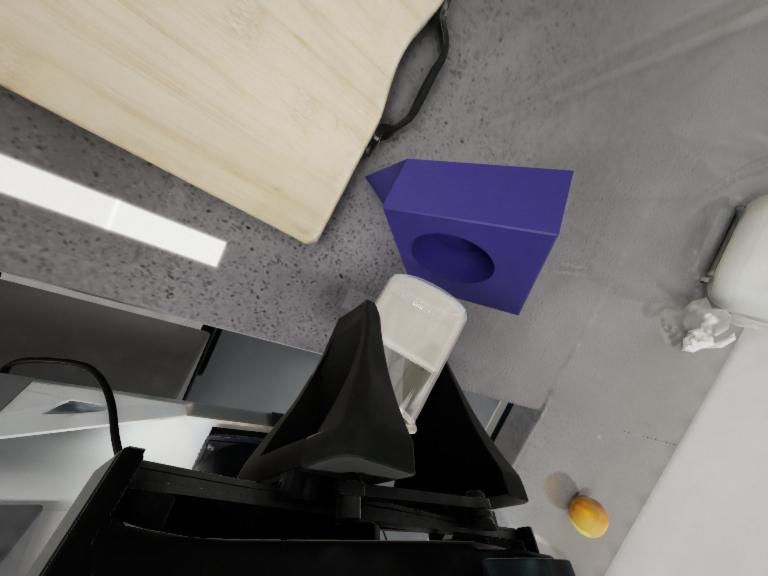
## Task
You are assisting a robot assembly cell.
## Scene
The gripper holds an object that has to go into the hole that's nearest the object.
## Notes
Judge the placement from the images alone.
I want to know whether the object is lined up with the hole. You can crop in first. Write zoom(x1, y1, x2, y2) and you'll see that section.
zoom(330, 160, 580, 410)
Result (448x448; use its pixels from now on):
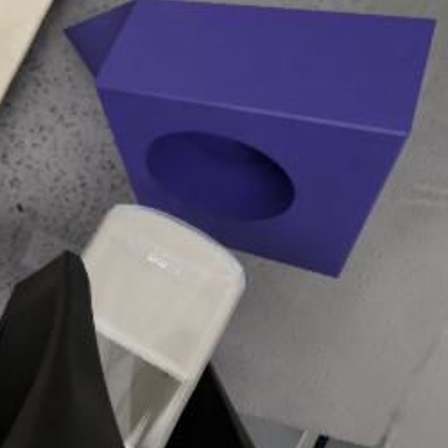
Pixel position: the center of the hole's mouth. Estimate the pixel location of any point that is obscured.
[215, 180]
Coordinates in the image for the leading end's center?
[180, 238]
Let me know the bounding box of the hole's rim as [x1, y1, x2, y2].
[144, 131, 294, 220]
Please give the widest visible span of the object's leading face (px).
143 px
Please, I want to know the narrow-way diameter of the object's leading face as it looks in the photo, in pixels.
37 px
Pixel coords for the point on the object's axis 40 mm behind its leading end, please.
[110, 364]
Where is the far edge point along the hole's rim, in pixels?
[202, 211]
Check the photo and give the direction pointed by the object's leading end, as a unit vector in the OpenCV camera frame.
[0.50, -0.84, 0.19]
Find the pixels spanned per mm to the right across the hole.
3.4
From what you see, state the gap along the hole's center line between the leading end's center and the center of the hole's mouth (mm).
21.3 mm
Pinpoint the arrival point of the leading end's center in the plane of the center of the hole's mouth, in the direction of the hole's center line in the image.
[204, 177]
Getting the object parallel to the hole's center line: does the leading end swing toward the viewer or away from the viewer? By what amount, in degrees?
Away, 7°
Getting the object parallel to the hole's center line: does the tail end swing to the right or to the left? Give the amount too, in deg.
Right, 7°
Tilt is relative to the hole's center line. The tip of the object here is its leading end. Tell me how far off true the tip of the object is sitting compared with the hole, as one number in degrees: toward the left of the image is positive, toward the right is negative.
-7°
